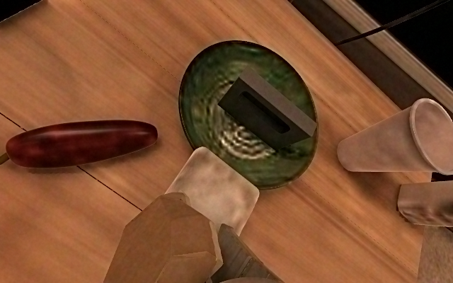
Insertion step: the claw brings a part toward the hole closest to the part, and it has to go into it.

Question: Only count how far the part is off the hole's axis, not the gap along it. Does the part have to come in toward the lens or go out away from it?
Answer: out

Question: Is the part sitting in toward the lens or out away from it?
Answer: in

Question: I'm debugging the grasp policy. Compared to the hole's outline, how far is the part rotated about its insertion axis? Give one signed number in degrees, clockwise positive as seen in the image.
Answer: 5°

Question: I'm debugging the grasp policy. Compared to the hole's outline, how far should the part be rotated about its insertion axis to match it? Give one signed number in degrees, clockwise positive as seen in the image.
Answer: -5°
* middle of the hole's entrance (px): (263, 113)
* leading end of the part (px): (230, 168)
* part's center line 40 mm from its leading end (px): (206, 208)
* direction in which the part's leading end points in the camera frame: [0.50, -0.76, 0.40]
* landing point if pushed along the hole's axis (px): (271, 100)
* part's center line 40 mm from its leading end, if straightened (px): (206, 208)
